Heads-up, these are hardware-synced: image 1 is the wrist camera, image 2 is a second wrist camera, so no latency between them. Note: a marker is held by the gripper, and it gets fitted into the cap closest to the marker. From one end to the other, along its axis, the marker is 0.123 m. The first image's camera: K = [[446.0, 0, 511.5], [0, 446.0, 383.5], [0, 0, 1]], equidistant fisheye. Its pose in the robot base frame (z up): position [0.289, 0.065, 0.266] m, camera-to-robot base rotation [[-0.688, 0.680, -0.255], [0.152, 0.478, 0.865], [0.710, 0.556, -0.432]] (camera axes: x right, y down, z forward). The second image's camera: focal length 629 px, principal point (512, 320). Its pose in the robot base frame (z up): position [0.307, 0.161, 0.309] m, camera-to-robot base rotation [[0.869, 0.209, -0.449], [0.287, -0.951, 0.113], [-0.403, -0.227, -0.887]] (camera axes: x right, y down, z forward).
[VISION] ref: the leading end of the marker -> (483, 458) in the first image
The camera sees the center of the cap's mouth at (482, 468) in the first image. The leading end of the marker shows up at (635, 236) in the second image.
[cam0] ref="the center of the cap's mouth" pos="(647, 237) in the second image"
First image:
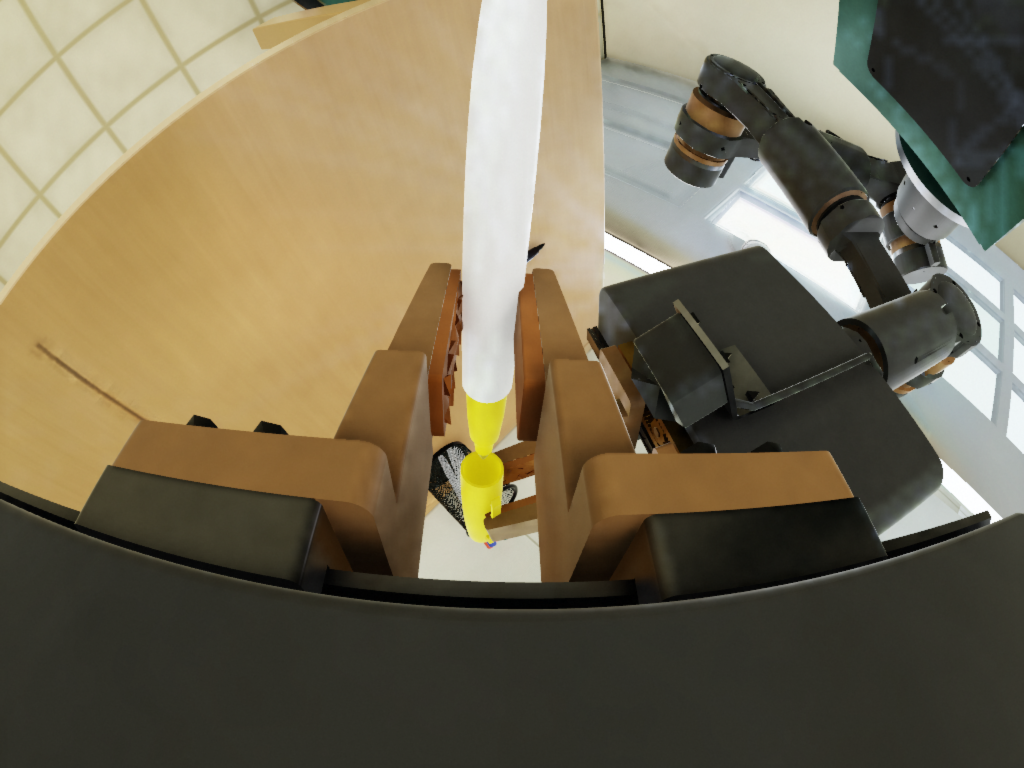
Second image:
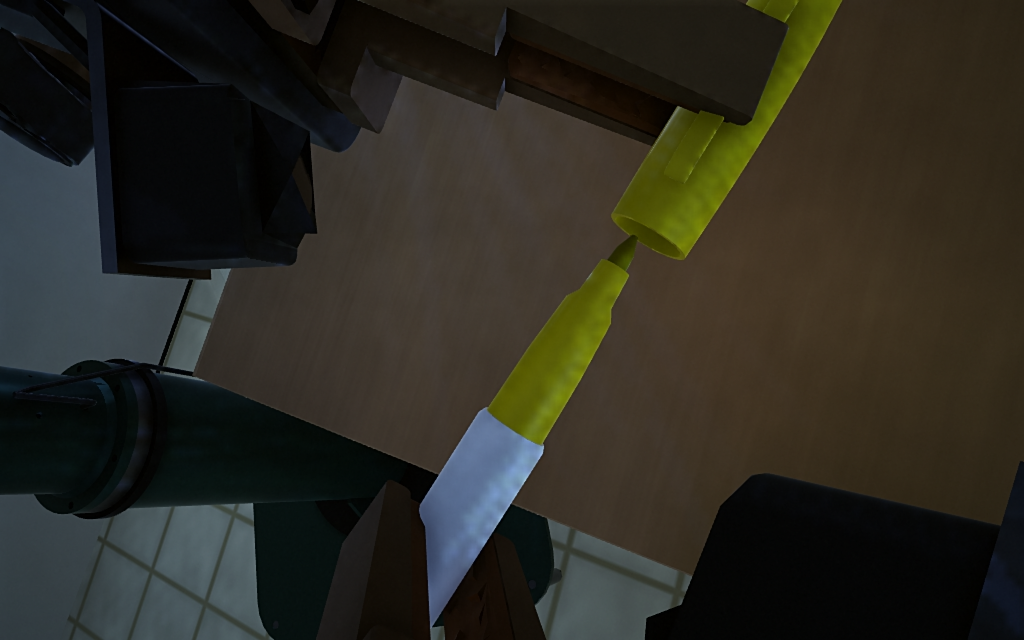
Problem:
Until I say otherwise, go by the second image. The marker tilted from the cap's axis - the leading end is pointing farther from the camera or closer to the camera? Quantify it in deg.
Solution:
farther, 2 deg

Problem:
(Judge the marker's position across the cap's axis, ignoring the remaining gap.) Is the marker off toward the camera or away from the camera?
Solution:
away from the camera

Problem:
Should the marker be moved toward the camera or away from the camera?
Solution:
toward the camera

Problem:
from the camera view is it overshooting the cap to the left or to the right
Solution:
to the left

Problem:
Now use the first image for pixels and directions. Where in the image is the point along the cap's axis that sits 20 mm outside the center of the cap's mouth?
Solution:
(482, 431)

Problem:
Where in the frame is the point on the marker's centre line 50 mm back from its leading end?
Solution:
(489, 344)

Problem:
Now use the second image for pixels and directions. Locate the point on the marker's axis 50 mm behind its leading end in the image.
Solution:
(467, 501)

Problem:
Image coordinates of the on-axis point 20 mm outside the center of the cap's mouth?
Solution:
(578, 346)

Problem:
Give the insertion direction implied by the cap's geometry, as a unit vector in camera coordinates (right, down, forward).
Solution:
[0.53, -0.85, -0.01]

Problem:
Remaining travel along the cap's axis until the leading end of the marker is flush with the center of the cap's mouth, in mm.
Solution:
0 mm

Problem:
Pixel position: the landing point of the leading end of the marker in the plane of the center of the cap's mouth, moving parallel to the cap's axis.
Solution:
(635, 235)

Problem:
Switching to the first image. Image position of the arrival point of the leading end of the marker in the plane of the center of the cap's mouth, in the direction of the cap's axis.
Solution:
(483, 458)
